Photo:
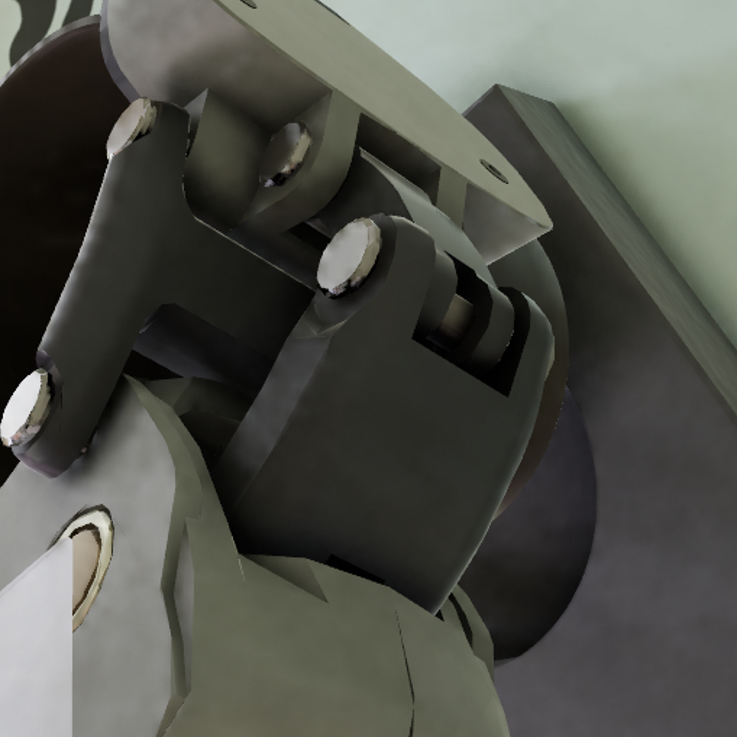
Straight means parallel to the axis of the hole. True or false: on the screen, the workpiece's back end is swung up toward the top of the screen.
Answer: True

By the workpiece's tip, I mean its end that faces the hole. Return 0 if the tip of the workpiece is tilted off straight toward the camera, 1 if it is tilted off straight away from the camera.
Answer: 0

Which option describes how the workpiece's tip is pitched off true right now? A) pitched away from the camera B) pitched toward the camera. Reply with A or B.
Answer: B

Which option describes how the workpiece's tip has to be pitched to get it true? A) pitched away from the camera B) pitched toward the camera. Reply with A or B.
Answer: A

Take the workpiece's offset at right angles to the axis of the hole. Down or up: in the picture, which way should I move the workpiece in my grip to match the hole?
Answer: down

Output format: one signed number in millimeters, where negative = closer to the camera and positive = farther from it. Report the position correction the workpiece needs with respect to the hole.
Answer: 9

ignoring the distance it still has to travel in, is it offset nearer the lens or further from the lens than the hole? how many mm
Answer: nearer the lens, 9 mm
